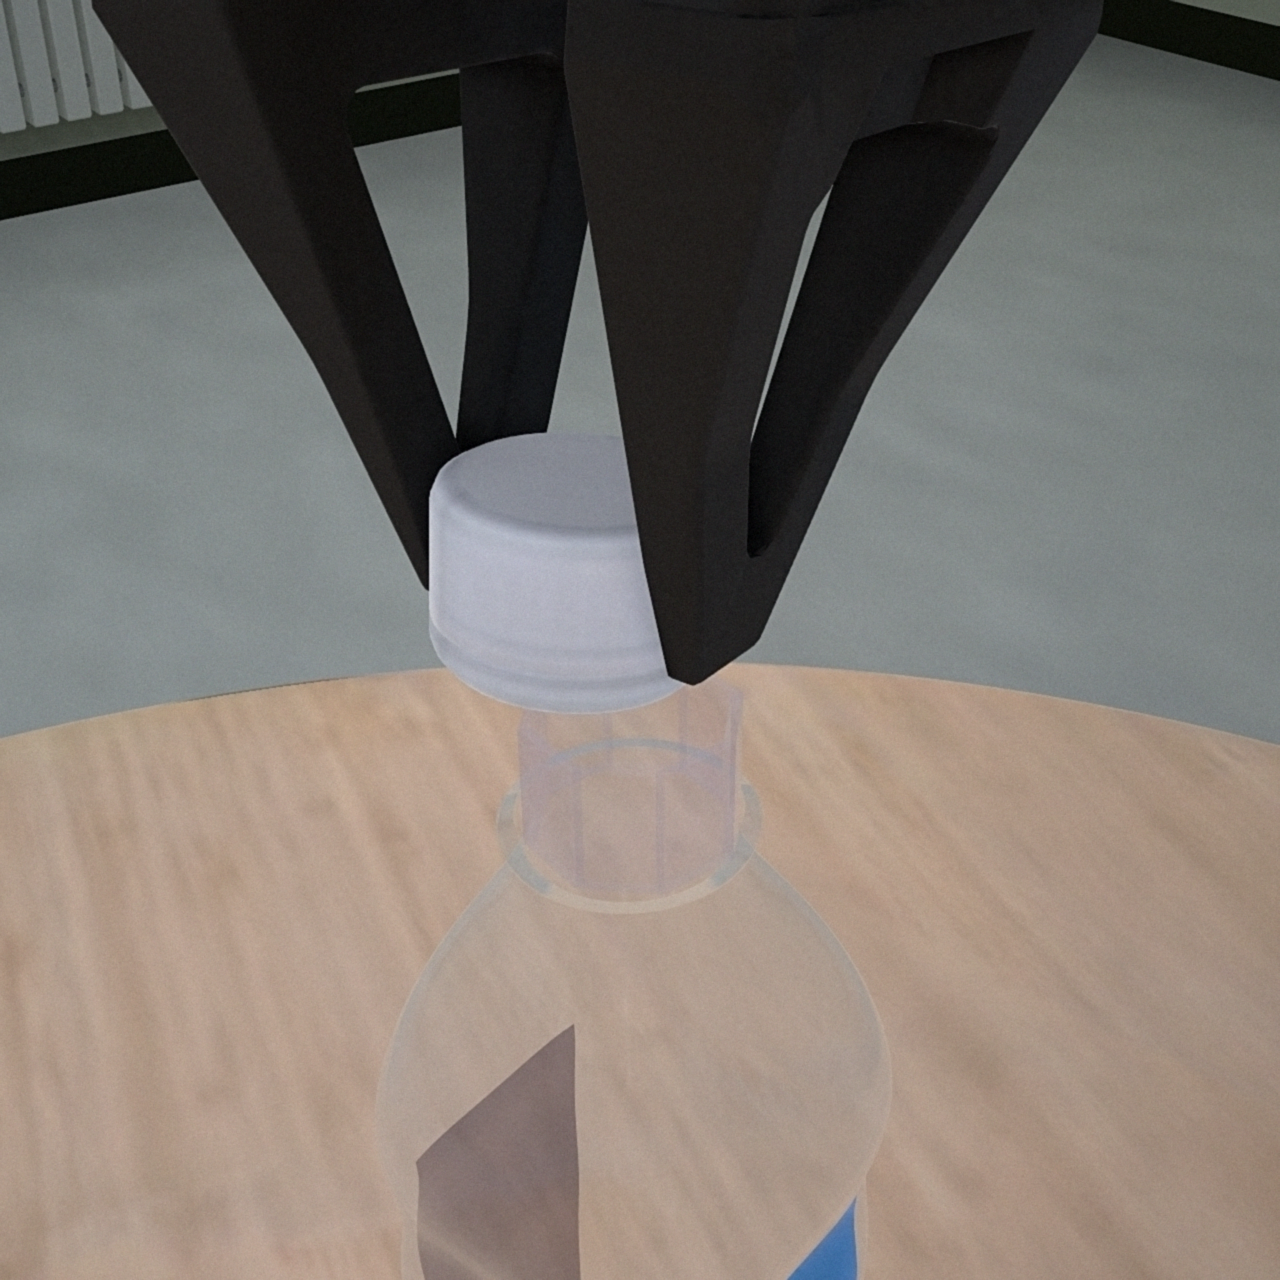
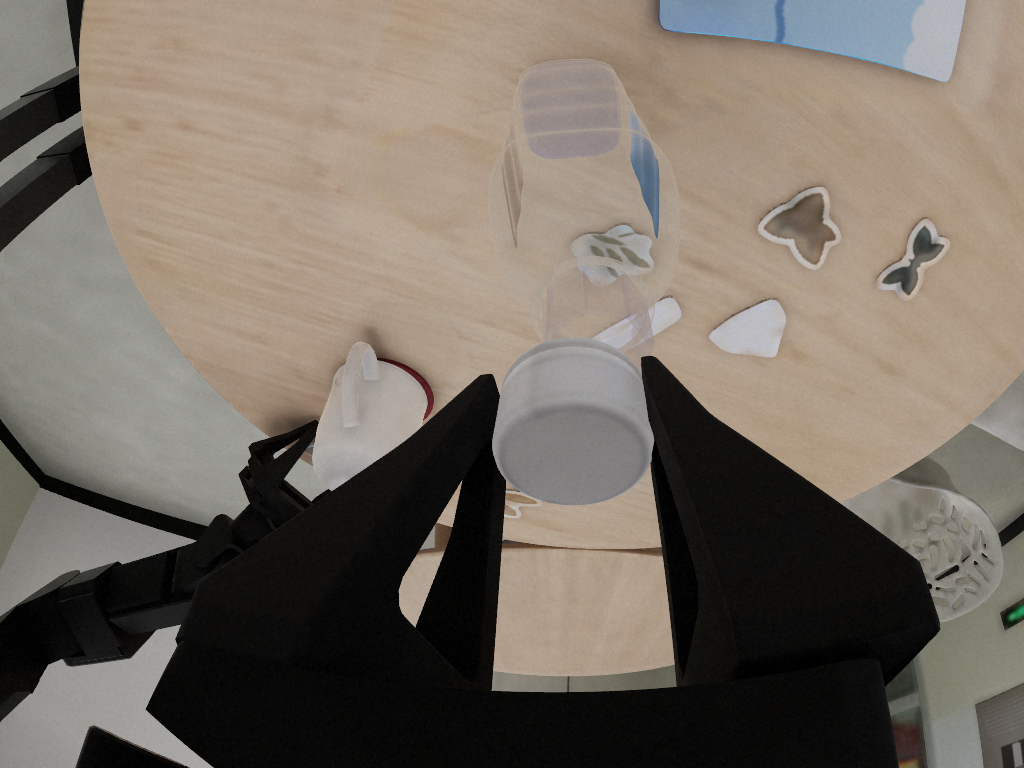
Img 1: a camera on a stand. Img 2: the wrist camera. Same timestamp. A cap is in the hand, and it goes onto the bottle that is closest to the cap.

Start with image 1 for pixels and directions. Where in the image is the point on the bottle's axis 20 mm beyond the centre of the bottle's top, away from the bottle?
(628, 562)

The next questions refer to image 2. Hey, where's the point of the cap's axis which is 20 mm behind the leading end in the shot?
(573, 455)

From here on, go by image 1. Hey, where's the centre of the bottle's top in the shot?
(631, 710)

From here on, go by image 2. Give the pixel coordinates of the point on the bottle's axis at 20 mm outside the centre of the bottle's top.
(601, 421)

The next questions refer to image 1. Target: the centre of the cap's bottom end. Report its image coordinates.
(570, 653)

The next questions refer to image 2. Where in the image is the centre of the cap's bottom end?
(573, 390)

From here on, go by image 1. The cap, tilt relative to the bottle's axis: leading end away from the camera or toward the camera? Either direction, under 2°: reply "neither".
Toward

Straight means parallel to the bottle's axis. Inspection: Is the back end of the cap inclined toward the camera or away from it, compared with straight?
The back end is inclined 5° away from the camera.

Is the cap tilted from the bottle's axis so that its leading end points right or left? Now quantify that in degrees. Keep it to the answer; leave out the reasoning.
Left, 4°

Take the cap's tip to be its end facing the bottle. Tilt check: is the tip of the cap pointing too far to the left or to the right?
left

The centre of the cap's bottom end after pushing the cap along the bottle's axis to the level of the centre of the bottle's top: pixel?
(572, 707)

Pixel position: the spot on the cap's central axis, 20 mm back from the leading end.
(578, 492)

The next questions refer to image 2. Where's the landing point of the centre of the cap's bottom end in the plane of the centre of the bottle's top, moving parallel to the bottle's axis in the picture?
(573, 367)

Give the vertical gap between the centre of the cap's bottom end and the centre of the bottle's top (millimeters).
8 mm

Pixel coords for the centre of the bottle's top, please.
(597, 354)

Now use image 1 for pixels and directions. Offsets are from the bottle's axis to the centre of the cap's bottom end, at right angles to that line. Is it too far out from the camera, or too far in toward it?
Too far out from the camera, 1 mm.

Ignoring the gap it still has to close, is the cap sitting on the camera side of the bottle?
No

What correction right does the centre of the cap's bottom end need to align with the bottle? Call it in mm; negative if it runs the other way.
7

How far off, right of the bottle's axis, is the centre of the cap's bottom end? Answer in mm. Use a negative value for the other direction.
-7

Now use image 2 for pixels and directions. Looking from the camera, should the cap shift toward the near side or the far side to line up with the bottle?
Near side

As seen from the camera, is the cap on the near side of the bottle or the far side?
far

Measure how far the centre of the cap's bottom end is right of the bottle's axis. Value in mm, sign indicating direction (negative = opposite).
-6
